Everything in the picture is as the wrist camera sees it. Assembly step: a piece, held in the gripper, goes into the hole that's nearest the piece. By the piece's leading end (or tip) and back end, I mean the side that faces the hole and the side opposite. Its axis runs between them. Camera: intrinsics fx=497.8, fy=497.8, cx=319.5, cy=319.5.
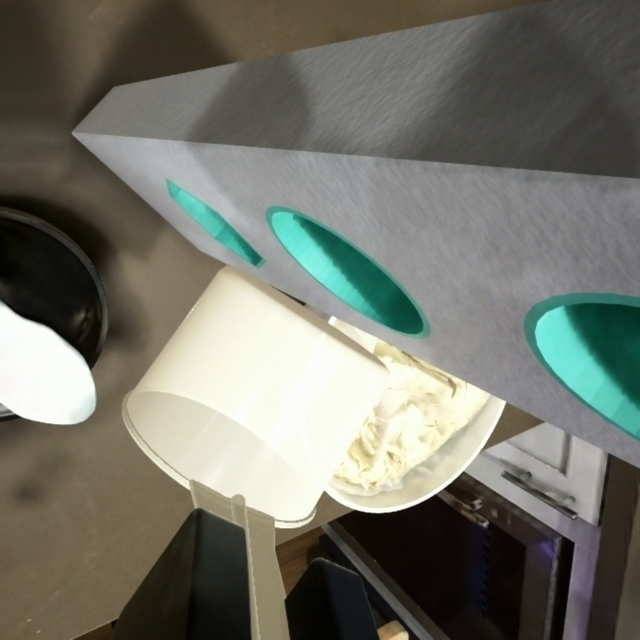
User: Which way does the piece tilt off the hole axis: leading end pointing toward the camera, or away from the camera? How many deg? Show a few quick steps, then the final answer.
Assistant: If it were straight, the piece would be seen about 82° from end-on
It's seen about 93° from end-on
Its back end leans 93 - 82 = 11° away from the camera, so its leading end points toward the camera
=> toward, 11 degrees
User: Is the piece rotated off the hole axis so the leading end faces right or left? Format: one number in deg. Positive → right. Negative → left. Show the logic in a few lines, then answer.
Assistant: Leading end at (311, 315)
30 mm back along its center line: (238, 426)
If it were straight, that would be at (225, 424)
The difference has a component of 11.5 px right
At about 4.55 px/mm, that's 11.5 / 4.55 = 2.5 mm
Its back end leans asin(2.5 / 30) = 5° that way, so its leading end points left
=> -5
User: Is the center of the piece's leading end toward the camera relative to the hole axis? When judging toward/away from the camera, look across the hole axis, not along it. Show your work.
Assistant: Leading end at (311, 315), hole at (345, 276)
Gap along the axis ≈ 15.0 mm
Pushed straight in, it lands at (351, 264)
Its miss has a component of 13.7 px toward the camera
Scale that way ≈ 1.09 px/mm
Offset = 13.7 / 1.09 = 12.6 mm
=> yes
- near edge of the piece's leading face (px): (308, 321)
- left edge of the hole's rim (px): (271, 219)
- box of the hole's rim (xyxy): [272, 212, 423, 334]
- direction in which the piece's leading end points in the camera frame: [0.55, -0.84, -0.05]
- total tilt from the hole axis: 12 degrees
